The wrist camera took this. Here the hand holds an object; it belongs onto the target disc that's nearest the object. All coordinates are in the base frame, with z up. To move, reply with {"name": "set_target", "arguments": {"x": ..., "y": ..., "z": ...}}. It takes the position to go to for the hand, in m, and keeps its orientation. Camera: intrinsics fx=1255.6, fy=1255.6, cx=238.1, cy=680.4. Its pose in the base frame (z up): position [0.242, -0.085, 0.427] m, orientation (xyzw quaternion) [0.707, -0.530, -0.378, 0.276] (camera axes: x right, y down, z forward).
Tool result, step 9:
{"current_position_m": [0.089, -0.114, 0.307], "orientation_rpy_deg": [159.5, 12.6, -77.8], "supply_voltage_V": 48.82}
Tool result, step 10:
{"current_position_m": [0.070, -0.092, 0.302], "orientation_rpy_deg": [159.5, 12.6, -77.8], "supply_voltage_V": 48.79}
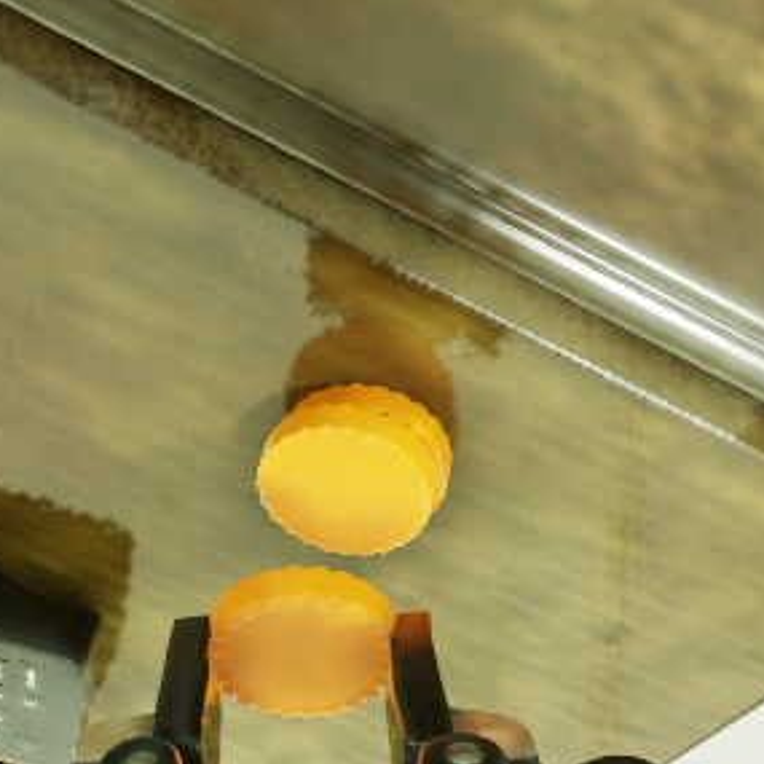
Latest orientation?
[159.5, 12.6, -77.8]

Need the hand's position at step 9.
[0.089, -0.114, 0.307]

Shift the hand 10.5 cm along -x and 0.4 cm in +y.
{"name": "set_target", "arguments": {"x": -0.035, "y": -0.088, "z": 0.302}}
